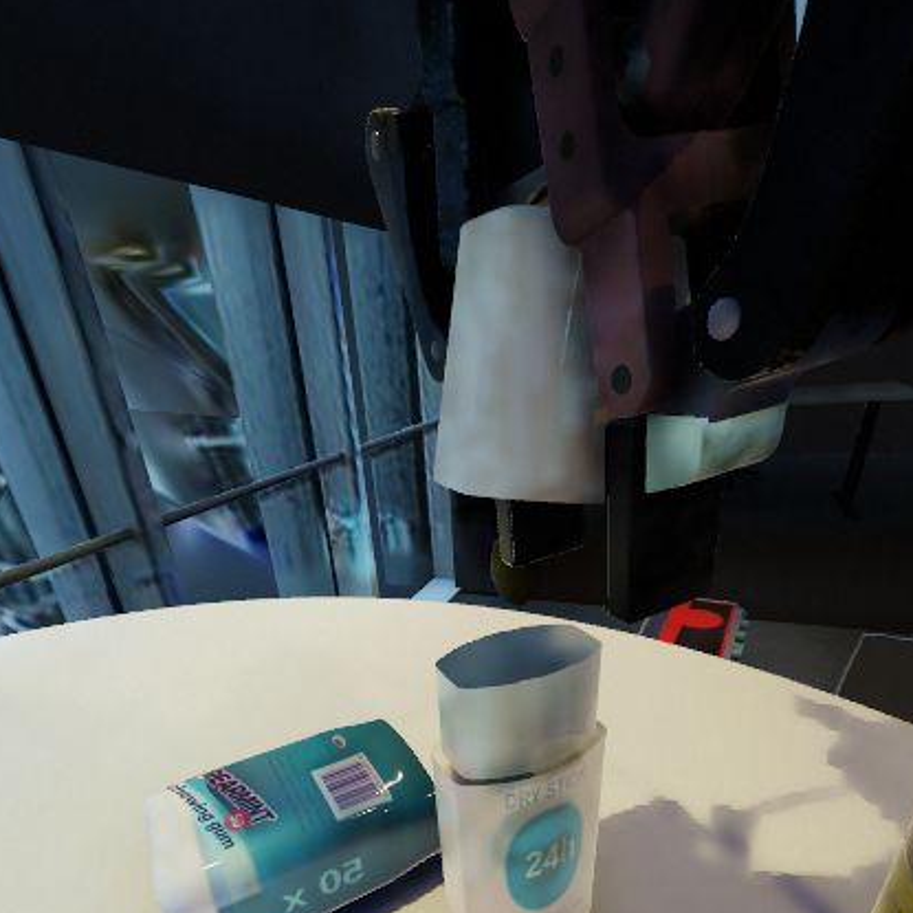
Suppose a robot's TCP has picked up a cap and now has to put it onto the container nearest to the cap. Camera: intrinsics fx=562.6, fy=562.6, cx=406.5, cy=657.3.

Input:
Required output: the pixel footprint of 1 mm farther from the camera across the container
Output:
2.0

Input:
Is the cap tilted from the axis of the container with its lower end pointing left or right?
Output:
left

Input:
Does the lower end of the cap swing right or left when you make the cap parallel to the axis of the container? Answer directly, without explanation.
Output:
right

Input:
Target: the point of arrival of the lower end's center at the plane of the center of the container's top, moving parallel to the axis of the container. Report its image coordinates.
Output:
x=541, y=648

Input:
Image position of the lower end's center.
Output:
x=543, y=488

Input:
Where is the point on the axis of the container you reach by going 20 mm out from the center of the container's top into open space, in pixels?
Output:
x=518, y=574

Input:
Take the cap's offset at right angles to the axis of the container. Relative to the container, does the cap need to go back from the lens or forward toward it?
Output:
Forward toward the lens, 2.2 mm.

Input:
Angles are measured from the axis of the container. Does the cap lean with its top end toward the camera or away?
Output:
away

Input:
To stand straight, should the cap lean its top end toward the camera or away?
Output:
toward

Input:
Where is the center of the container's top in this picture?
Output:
x=519, y=652
